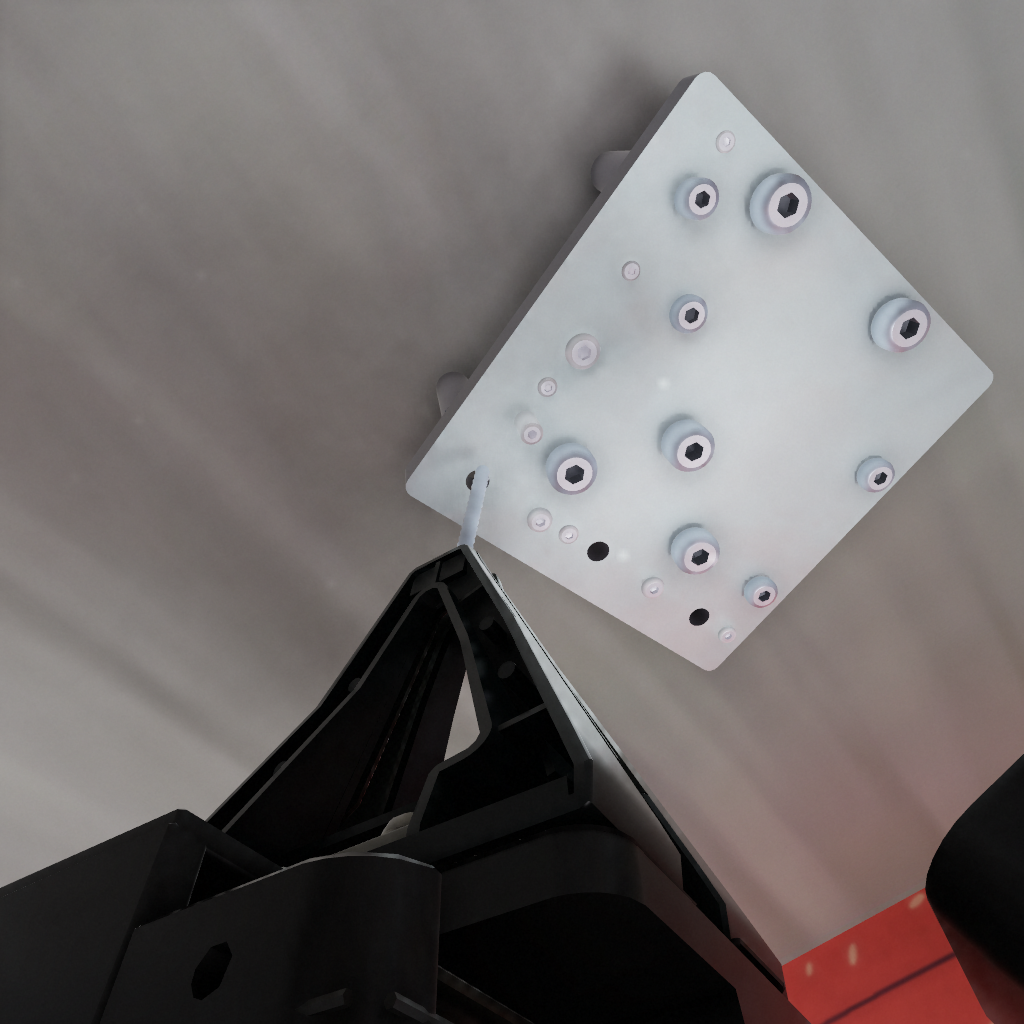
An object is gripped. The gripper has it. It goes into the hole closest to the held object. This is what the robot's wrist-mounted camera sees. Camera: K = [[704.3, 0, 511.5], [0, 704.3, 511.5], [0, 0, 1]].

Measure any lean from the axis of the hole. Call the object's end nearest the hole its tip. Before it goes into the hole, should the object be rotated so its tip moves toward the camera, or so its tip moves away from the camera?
It should be rotated so its tip moves away from the camera.
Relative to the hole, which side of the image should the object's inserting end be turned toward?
Left
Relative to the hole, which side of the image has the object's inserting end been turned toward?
Right
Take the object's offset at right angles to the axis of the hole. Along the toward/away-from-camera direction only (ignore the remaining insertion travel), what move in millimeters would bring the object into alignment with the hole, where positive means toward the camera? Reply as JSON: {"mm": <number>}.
{"mm": -6.2}
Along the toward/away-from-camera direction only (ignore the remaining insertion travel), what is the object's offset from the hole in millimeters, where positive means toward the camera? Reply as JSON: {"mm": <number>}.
{"mm": 6.2}
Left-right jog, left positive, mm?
2.0 mm
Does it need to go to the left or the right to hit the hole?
left
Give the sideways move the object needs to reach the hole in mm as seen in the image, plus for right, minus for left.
-2.0 mm
